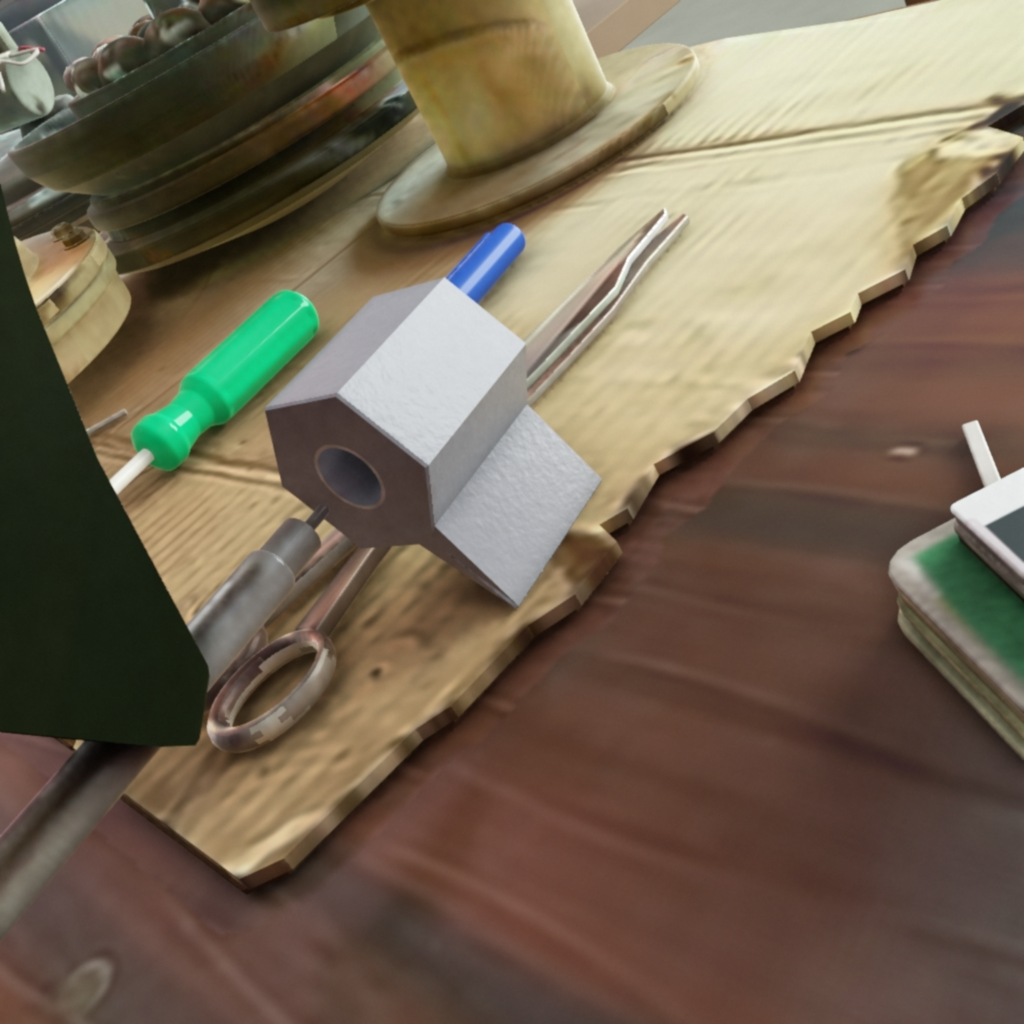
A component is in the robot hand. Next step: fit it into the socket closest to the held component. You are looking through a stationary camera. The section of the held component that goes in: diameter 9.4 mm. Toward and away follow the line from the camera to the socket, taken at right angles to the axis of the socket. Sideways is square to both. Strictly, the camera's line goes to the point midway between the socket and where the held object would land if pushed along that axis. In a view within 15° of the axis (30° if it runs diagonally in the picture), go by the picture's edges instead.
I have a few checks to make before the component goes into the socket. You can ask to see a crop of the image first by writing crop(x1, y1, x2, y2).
crop(190, 420, 410, 640)
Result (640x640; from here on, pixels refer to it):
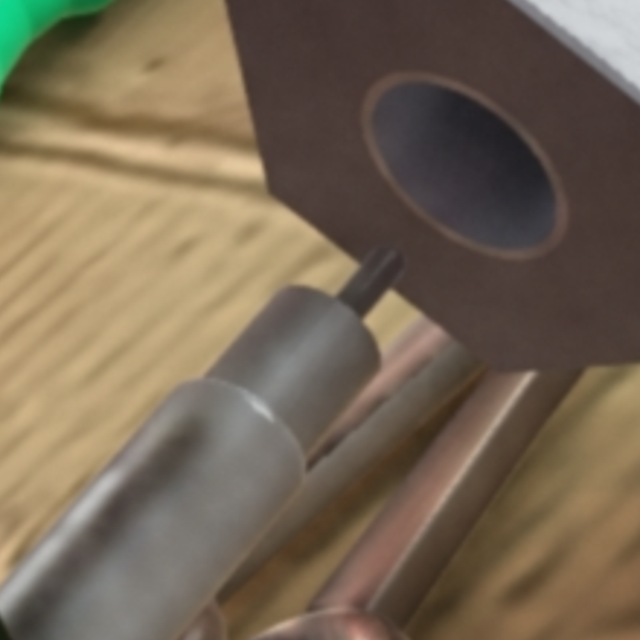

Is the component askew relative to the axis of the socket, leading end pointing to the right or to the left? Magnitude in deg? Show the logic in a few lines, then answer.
Leading end at (397, 250)
20 mm back along its center line: (206, 474)
If it were straight, that would be at (205, 475)
The difference has a component of 0.2 px to the right
At about 17.52 px/mm, that's 0.2 / 17.52 = 0.0 mm
Its tail end leans asin(0.0 / 20) = 0° that way
=> 0°

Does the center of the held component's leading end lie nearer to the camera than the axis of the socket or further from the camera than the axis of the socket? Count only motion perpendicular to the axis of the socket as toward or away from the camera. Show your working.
Leading end at (397, 250), socket at (464, 167)
Gap along the axis ≈ 4.6 mm
Pushed straight in, it lands at (438, 202)
Its miss has a component of 43.3 px further from the camera
Scale that way ≈ 9.05 px/mm
Offset = 43.3 / 9.05 = 4.8 mm
=> Further

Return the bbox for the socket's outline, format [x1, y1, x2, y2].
[372, 82, 556, 249]

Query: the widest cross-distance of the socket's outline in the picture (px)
219 px

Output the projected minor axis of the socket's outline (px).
121 px

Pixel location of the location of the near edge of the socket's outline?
(504, 119)

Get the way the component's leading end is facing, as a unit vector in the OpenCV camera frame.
[0.46, -0.65, 0.61]
